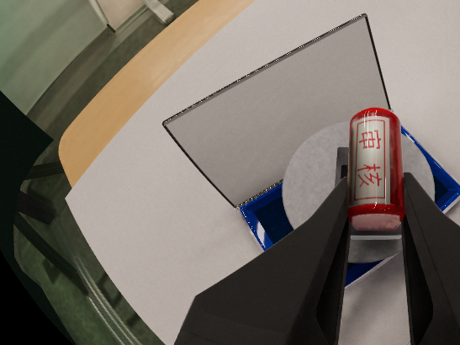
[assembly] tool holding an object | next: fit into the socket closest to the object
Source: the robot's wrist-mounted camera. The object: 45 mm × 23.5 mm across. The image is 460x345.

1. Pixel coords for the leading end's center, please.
(375, 195)

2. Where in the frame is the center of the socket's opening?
(358, 187)

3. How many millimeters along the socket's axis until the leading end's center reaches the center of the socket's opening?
Hard to tell from nearly end-on: roughly 0 to 17 mm. A look from the side would settle it.

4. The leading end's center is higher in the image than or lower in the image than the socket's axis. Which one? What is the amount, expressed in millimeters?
lower, 5.9 mm

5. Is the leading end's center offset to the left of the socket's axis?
no

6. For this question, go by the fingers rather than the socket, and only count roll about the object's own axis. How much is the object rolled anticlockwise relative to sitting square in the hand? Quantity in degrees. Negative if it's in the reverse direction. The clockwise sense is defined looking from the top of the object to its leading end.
+1

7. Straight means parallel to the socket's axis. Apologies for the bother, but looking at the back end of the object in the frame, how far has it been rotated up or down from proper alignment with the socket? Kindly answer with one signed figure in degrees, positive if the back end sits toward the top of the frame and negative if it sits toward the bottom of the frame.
+2°

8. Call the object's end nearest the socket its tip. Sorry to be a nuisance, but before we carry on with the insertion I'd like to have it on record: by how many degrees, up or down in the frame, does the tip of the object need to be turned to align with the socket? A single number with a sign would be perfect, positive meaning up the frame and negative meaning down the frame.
+2°

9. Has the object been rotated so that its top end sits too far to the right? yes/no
no

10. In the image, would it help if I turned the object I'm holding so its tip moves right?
No
